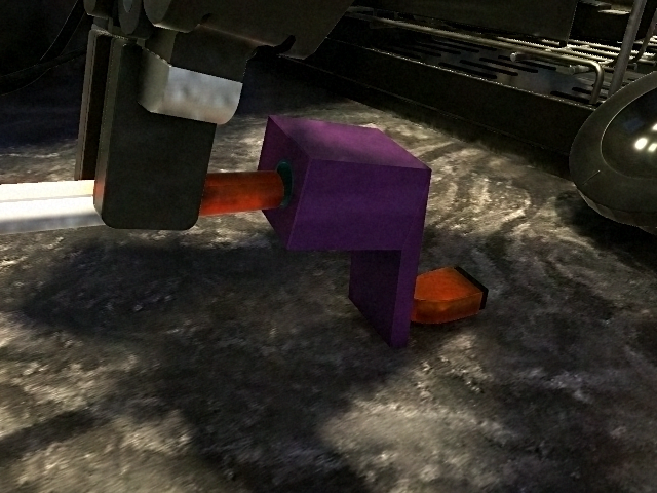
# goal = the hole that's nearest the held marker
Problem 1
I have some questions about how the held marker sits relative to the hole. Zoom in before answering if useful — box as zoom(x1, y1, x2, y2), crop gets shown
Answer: zoom(190, 110, 360, 280)
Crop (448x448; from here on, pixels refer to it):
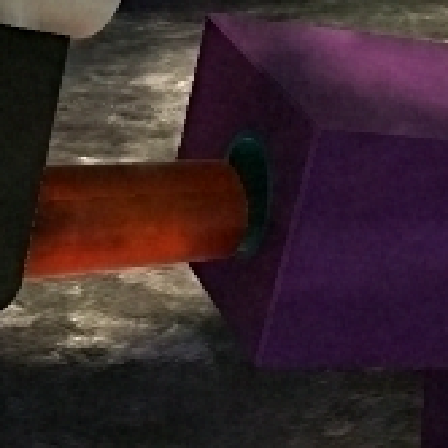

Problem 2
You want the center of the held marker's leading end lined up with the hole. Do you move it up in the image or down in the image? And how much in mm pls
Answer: 1.6 mm up

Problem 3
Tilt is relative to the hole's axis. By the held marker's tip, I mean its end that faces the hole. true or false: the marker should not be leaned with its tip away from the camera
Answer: true

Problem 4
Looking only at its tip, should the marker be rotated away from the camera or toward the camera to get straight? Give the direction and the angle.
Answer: Toward the camera, 8.8°

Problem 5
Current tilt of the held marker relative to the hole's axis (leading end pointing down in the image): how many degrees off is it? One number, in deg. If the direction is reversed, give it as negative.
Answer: -6.4

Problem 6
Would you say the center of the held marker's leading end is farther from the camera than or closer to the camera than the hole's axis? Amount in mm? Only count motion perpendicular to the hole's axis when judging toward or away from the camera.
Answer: 0.9 mm farther
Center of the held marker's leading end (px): (222, 208)
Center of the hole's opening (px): (244, 194)
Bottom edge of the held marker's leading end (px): (224, 257)
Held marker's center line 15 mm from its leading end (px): (89, 218)
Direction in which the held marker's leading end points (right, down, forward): [0.80, -0.13, 0.59]
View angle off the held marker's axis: 58.6°
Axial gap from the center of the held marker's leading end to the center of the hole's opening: 2.0 mm
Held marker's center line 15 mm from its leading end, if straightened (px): (79, 200)
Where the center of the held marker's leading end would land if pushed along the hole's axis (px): (240, 209)
